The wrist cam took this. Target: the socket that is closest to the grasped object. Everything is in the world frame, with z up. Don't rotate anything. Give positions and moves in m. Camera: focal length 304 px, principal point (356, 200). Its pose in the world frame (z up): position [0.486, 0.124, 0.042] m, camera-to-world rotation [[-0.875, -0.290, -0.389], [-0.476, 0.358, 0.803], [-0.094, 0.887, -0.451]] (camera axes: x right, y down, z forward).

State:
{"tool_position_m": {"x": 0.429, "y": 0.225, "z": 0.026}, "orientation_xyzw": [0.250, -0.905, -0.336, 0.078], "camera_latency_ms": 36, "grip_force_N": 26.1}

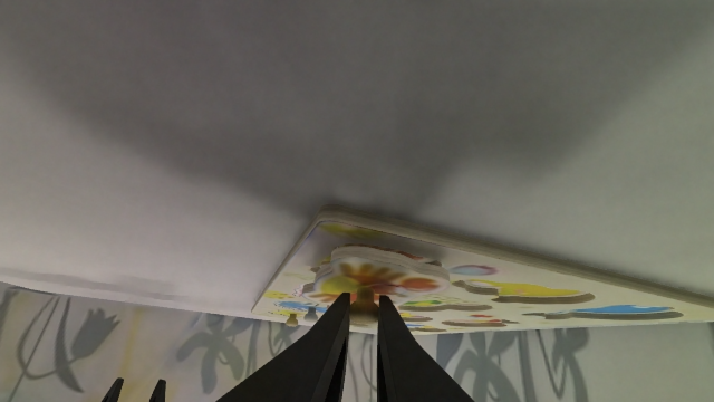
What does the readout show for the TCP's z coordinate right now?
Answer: 0.026
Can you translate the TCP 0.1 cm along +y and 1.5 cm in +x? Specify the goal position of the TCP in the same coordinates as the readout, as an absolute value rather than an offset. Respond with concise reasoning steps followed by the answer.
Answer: Now at {"x": 0.429, "y": 0.225, "z": 0.026}
Move by {"x": 0.015, "y": 0.001, "z": 0.000}
x: 0.429 + 0.015 = 0.444
y: 0.225 + 0.001 = 0.226
z: 0.026 + 0.000 = 0.026
Answer: {"x": 0.444, "y": 0.226, "z": 0.026}
